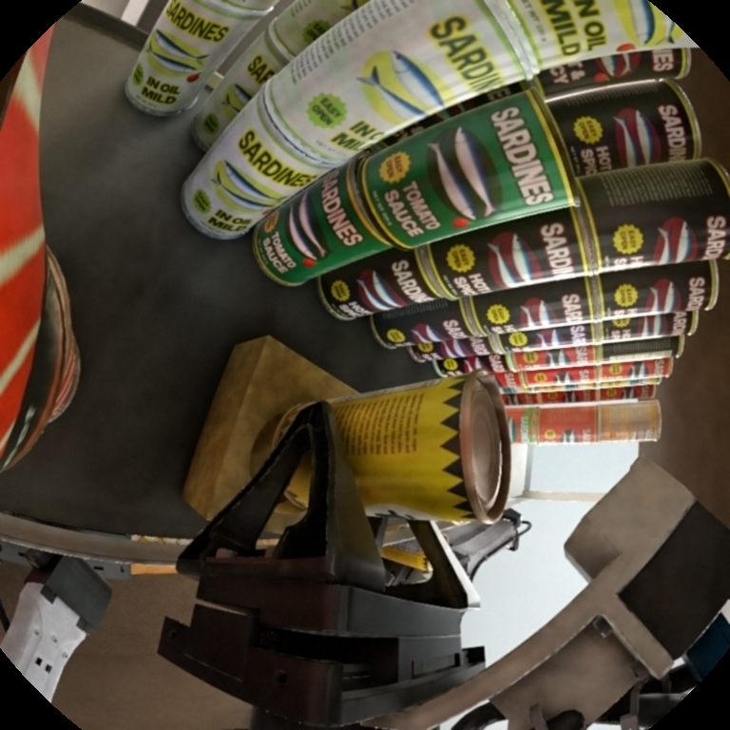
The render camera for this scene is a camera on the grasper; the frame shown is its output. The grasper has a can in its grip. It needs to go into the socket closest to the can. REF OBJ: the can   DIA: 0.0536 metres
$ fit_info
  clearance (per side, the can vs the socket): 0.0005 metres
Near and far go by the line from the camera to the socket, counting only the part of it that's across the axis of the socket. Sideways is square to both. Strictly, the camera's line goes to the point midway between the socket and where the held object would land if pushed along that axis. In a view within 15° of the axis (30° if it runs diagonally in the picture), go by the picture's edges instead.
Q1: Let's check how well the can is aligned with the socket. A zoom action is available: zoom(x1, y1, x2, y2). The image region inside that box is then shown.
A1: zoom(150, 200, 570, 620)
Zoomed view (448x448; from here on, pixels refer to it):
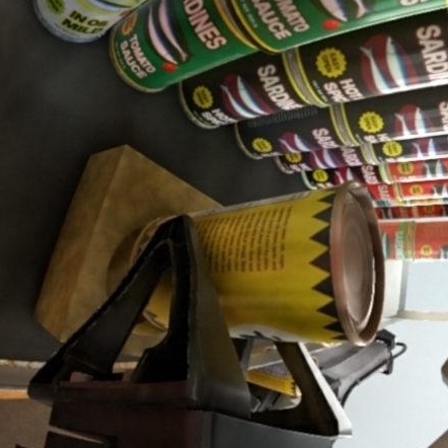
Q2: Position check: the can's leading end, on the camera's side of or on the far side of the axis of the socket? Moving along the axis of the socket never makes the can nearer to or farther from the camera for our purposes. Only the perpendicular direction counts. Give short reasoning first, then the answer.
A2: Leading end at (176, 272), socket at (156, 280)
Gap along the axis ≈ 9.3 mm
Pushed straight in, it lands at (163, 270)
Its miss has a component of 5.3 px away from the camera
Scale that way ≈ 1.63 px/mm
Offset = 5.3 / 1.63 = 3.3 mm
Final answer: far side
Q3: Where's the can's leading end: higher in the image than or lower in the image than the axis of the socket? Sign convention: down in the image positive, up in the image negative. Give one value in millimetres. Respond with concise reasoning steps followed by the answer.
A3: Leading end at (176, 272), socket at (156, 280)
Gap along the axis ≈ 9.3 mm
Pushed straight in, it lands at (163, 270)
Its miss has a component of 11.5 px up in the image
Scale that way ≈ 2.06 px/mm
Offset = 11.5 / 2.06 = 5.6 mm
Final answer: -5.6
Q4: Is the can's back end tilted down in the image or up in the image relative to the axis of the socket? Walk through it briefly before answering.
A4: Leading end at (176, 272)
50 mm back along its center line: (269, 269)
If it were straight, that would be at (266, 287)
The difference has a component of 18.3 px up in the image
At about 2.69 px/mm, that's 18.3 / 2.69 = 6.8 mm
Its back end leans asin(6.8 / 50) = 8° that way, so its leading end points down in the image
Final answer: up
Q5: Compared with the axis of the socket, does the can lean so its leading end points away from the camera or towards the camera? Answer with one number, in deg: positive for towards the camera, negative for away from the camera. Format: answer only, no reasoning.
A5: +1
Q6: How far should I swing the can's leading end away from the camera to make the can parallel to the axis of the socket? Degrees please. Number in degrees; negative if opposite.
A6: +1
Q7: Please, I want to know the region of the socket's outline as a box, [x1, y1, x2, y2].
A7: [106, 223, 197, 335]
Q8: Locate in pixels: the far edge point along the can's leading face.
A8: (213, 281)
